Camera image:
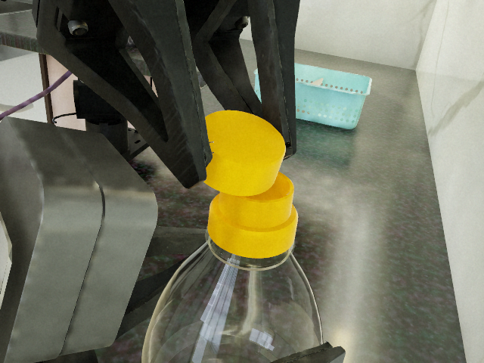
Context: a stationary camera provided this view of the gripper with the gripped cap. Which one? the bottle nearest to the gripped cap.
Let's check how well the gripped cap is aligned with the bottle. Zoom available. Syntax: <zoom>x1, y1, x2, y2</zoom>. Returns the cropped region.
<zoom>90, 50, 290, 250</zoom>
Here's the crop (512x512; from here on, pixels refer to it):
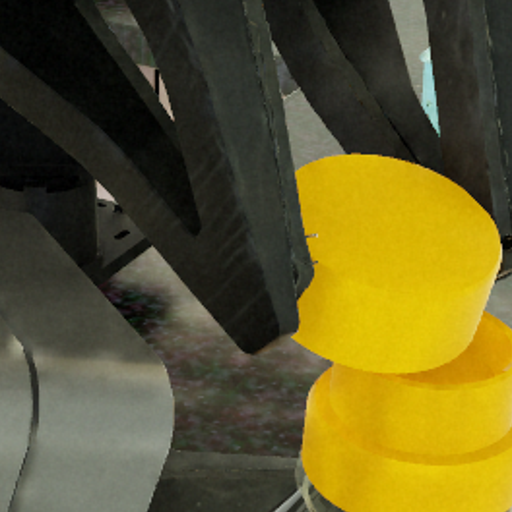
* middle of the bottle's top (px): [431, 337]
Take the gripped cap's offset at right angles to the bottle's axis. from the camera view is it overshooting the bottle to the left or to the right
to the left
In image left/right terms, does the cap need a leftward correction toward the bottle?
No
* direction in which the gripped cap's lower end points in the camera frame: [-0.24, 0.72, 0.65]
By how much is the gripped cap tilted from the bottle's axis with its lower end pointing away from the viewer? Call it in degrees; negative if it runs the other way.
+11.7
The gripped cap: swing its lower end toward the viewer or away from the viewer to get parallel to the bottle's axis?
toward
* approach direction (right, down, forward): [-0.11, 0.86, 0.49]
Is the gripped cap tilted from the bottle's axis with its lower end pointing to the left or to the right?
left
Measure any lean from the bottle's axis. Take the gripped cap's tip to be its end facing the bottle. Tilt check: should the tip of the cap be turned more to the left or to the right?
right
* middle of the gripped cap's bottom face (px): [369, 295]
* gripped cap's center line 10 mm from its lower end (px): [387, 235]
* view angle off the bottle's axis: 60.7°
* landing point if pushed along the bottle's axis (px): [365, 331]
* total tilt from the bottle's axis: 14.4°
